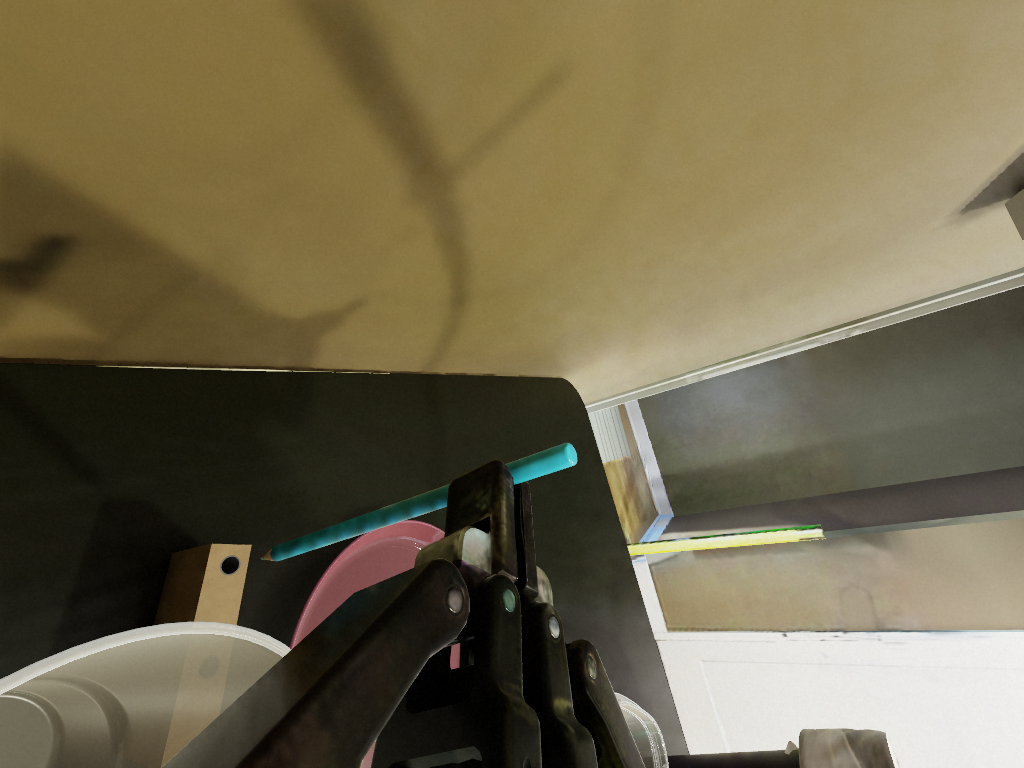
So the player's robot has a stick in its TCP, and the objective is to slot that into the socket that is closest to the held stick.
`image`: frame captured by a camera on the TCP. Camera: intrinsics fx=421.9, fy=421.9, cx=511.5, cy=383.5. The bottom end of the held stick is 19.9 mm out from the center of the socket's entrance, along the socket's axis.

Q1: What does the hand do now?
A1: Tilt the stick's rear end 4.4° toward the bottom of the picture, pivoting on its leading end. Shift the stick 5 mm to the near side. Then slide it straight in.
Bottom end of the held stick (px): (261, 558)
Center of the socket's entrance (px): (230, 565)
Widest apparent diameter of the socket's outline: 19 px
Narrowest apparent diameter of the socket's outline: 15 px
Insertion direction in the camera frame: [-0.81, 0.30, 0.50]
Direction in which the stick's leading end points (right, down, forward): [-0.81, 0.37, 0.46]
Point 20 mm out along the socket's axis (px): (250, 561)
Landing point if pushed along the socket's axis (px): (241, 562)
